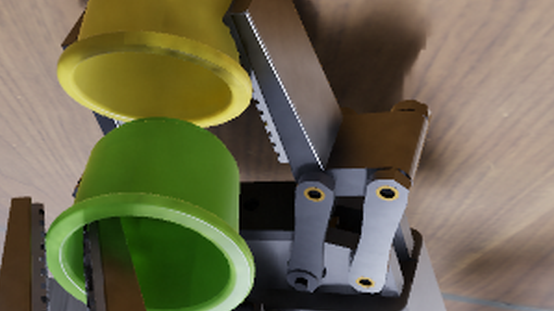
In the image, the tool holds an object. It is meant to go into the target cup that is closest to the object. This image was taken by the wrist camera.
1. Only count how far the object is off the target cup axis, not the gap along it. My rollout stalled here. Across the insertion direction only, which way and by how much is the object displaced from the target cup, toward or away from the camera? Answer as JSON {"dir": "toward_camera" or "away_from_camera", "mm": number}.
{"dir": "toward_camera", "mm": 6.9}
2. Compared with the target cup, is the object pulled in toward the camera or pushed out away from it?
Pulled in
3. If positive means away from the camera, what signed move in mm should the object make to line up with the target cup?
+6.9 mm
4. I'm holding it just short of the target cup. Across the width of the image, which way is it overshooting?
To the right.
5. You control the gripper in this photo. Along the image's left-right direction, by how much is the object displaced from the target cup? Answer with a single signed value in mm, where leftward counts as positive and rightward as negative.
-7.1 mm
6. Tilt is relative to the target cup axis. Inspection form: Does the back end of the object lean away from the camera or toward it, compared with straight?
The back end leans 24° toward the camera.
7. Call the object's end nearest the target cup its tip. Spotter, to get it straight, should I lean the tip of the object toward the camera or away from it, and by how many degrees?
Toward the camera, 24°
